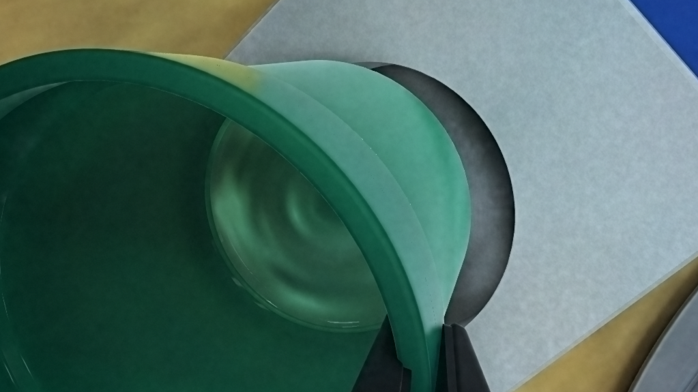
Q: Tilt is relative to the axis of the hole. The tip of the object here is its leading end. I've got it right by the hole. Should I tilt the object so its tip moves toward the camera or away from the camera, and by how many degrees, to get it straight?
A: Tip toward the camera, 2°
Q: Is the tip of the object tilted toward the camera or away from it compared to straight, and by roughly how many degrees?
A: Away from the camera, 2°
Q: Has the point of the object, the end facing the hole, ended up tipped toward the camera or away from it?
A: Away from it
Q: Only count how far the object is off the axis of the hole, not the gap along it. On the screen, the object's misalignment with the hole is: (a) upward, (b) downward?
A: (a) upward
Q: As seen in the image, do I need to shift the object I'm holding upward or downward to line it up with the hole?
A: downward
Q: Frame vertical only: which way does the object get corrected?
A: Toward the bottom
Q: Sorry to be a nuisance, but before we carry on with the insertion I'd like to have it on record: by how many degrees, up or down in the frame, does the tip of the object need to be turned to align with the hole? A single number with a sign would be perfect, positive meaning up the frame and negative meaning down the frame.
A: -8°
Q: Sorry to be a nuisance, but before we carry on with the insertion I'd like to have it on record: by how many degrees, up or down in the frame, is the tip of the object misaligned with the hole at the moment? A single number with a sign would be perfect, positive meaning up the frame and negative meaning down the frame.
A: +8°
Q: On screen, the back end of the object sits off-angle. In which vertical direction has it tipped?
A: Down
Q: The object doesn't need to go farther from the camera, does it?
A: No, it doesn't.
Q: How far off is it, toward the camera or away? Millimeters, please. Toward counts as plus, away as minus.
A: -4.6 mm
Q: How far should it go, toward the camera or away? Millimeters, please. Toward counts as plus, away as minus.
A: +4.6 mm
